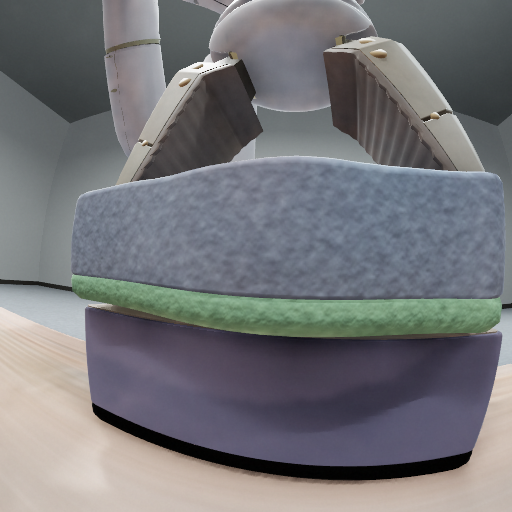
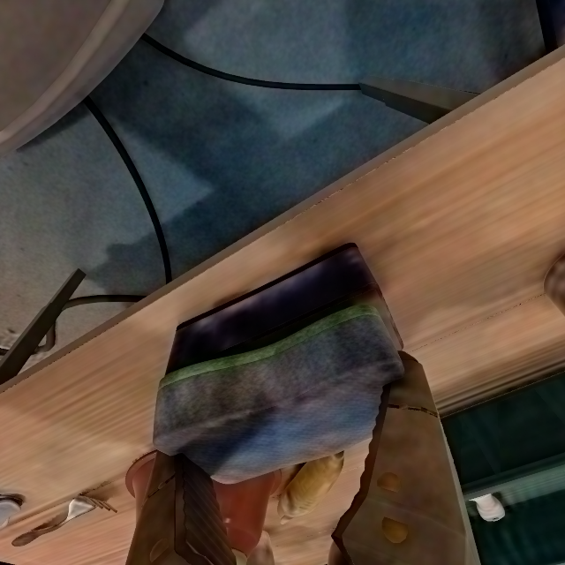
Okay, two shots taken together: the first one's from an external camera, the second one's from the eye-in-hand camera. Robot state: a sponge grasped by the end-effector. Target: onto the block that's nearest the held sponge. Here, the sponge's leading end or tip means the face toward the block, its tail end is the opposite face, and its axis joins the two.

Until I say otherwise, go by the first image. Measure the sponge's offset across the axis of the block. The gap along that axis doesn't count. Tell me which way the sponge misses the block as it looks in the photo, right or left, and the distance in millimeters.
Left, 1.5 millimeters
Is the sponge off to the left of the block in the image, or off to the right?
It's off to the left.
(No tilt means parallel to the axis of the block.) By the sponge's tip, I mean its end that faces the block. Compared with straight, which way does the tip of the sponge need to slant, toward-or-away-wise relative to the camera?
Toward the camera
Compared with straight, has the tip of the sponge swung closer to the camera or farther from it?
farther
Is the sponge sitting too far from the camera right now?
No
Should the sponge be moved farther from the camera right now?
Yes
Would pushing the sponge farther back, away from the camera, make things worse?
No
